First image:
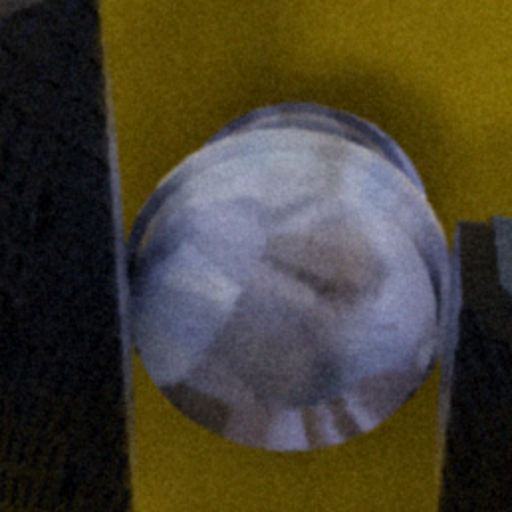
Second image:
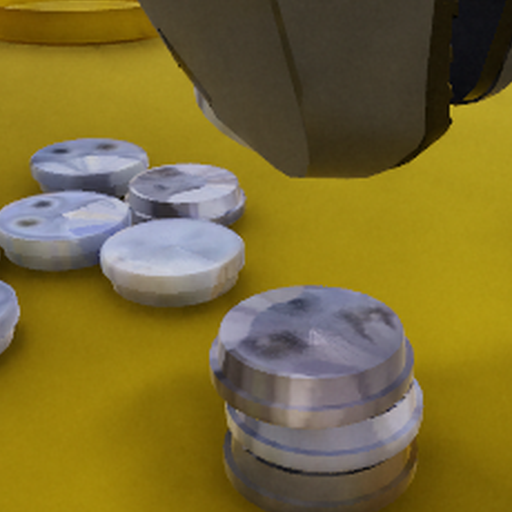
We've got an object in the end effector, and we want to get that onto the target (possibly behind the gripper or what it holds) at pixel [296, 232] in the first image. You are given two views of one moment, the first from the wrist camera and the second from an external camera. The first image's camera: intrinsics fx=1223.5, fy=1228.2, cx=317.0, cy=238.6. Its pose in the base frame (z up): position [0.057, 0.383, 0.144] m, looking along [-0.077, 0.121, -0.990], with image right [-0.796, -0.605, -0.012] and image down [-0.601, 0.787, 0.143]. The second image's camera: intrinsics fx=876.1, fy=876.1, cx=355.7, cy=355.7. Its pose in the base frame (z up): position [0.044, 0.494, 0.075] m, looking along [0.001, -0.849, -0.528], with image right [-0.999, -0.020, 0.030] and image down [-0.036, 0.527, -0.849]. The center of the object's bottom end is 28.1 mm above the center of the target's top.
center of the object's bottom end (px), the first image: [289, 282]
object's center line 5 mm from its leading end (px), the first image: [283, 310]
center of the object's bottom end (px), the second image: [315, 102]
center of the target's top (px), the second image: [312, 327]
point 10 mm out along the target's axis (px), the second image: [312, 255]
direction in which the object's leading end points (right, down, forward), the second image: [-0.15, 0.69, 0.71]
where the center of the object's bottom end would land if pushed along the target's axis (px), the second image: [314, 327]
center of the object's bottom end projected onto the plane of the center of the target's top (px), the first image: [298, 233]
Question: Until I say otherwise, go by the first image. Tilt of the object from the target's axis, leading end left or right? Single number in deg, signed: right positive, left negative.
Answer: +3
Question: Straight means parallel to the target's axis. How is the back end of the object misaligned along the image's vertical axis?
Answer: Tilted down
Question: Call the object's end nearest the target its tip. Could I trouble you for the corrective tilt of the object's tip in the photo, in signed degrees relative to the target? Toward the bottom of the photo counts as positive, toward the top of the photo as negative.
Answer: +15°
